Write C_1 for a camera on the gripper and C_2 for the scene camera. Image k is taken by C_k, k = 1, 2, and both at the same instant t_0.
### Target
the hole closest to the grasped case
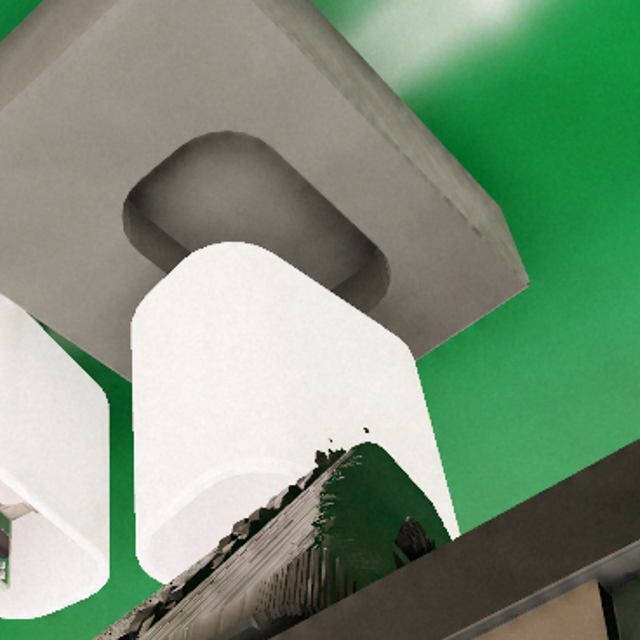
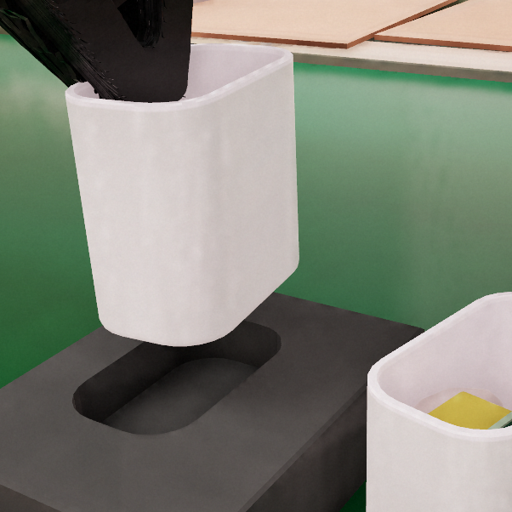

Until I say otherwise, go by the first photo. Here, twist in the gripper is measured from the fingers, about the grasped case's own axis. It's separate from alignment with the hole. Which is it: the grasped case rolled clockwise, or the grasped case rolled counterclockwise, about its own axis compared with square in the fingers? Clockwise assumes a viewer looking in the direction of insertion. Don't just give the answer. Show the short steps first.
Across its leading end, its midline runs from (220, 396) to (338, 293)
Square in the fingers, that would run from (211, 390) to (346, 300)
So it's rolled about 8° counterclockwise
=> counterclockwise

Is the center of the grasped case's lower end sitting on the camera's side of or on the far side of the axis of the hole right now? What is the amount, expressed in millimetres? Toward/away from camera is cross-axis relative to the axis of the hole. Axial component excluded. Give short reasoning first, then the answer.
The first photo: leading end at (277, 346), hole at (261, 250)
The second photo: leading end at (204, 290), hole at (181, 367)
Let g be the gap along the axis, d the offset away from the first photo's camera, and s the offset to the right in the first photo
s ≈ 0.2 mm
In the first photo it looks 14.6 mm out along the axis: 0.62 g + 0.78 d = 14.6
In the second photo it looks 6.0 mm across the axis (right is positive): 0.97 d - 0.25 s = 6.0
Solving: g = 15.7 mm, d = 6.2 mm
=> far side, 6.2 mm

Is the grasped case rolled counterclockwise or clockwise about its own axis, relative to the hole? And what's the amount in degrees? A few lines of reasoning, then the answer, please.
Across its leading end, its midline runs from (220, 396) to (338, 293)
Matched to the hole, that would run from (212, 391) to (345, 298)
So it's rolled about 7° counterclockwise
=> counterclockwise, 7°

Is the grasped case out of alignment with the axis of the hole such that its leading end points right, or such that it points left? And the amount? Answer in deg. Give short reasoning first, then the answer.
Leading end at (277, 346)
20 mm back along its center line: (291, 442)
If it were straight, that would be at (291, 442)
The difference has a component of 0.4 px left
At about 7.11 px/mm, that's 0.4 / 7.11 = 0.1 mm
Its back end leans asin(0.1 / 20) = 0° that way
=> 0°
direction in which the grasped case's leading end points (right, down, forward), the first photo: [-0.11, -0.72, 0.69]
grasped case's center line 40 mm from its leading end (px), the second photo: (186, 81)
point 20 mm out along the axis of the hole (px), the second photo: (172, 277)
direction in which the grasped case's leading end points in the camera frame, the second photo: [0.04, 0.88, 0.48]
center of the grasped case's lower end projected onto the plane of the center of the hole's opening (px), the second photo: (210, 360)
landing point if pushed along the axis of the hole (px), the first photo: (267, 280)
